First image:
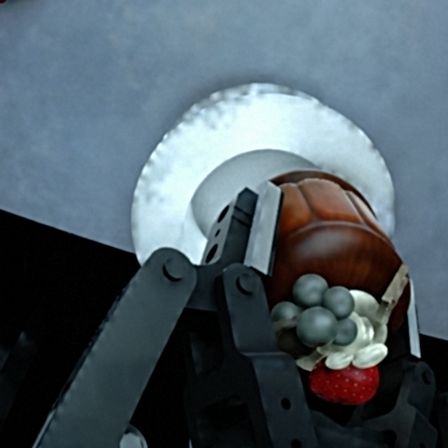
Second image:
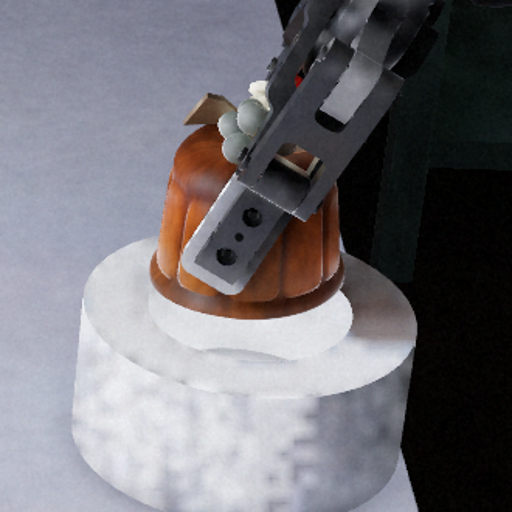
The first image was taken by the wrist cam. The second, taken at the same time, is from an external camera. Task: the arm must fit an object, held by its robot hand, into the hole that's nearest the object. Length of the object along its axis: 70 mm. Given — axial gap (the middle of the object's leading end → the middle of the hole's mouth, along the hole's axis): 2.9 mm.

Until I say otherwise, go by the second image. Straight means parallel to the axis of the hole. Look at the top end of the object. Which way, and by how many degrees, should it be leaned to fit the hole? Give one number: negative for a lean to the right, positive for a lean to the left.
-4°
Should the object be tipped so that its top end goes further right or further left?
right
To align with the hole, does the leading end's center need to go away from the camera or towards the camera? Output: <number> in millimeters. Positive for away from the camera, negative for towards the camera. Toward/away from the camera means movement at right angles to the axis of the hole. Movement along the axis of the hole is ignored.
-15.3
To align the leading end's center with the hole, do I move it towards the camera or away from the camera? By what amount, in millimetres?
towards, 15.3 mm
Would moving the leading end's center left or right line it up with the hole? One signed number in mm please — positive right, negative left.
2.4
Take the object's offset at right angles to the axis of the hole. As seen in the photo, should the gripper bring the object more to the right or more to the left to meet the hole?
It should bring it more to the right.
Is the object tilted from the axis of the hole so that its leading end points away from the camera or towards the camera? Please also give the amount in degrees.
towards, 1°
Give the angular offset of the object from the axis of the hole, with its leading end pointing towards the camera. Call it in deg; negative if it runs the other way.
1
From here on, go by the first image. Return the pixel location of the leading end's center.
[303, 247]
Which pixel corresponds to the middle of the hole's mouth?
[266, 232]
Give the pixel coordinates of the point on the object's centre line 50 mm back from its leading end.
[340, 316]
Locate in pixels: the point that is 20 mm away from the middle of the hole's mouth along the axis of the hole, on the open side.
[271, 255]
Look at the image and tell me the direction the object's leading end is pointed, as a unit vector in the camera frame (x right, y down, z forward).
[-0.22, -0.41, 0.89]
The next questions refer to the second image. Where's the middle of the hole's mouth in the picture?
[250, 308]
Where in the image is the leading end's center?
[246, 276]
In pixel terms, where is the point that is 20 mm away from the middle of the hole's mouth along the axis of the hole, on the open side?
[257, 254]
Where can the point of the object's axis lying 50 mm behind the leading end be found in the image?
[253, 137]
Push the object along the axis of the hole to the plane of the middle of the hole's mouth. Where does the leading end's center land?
[246, 284]
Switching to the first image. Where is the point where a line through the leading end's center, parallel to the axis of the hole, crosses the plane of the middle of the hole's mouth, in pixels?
[302, 244]
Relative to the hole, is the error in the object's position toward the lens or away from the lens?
Away from the lens
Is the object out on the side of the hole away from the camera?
Yes
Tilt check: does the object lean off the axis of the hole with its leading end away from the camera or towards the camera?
away
